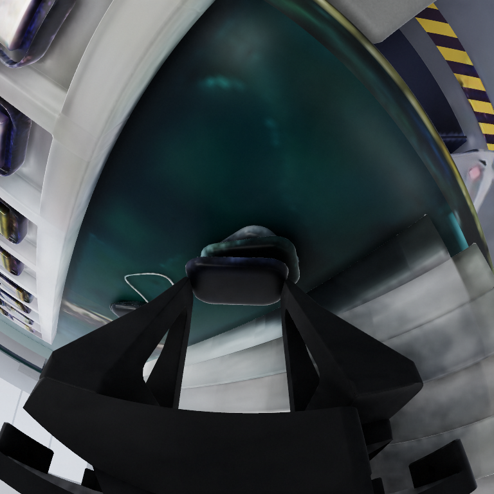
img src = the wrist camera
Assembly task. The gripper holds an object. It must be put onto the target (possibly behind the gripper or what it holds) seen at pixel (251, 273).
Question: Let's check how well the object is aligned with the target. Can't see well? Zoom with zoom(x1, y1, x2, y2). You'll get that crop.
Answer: zoom(120, 150, 340, 370)
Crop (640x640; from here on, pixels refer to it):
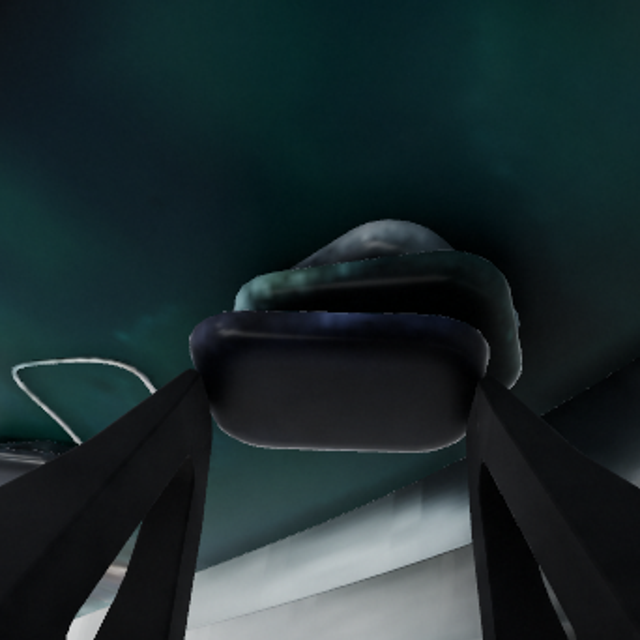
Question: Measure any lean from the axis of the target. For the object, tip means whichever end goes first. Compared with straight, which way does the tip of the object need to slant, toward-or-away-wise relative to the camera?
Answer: Away from the camera
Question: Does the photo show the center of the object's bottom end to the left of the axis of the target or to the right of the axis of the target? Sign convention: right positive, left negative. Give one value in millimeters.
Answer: -6.2
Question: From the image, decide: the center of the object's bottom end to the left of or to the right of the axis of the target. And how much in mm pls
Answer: 6.2 mm left
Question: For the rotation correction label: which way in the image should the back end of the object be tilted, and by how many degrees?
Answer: Left, 3°
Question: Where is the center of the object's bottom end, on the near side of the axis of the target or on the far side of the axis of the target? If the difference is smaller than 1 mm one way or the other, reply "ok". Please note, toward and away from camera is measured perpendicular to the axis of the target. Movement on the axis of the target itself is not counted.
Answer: ok
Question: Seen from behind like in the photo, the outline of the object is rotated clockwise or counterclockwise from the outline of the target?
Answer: clockwise
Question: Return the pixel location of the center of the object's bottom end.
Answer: (339, 384)
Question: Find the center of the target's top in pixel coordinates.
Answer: (380, 358)
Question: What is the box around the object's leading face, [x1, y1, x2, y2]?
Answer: [190, 310, 489, 441]
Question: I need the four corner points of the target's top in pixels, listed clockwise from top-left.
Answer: (224, 304), (492, 270), (518, 404), (296, 423)
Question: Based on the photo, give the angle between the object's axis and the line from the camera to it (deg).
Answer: 58
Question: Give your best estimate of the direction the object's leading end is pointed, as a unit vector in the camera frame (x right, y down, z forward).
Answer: [0.03, -0.76, 0.65]
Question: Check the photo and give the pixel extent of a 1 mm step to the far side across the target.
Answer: 3.6
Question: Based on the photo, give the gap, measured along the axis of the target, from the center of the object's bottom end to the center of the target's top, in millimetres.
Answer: 6.3
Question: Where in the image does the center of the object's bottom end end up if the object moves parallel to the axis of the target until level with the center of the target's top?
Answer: (343, 354)
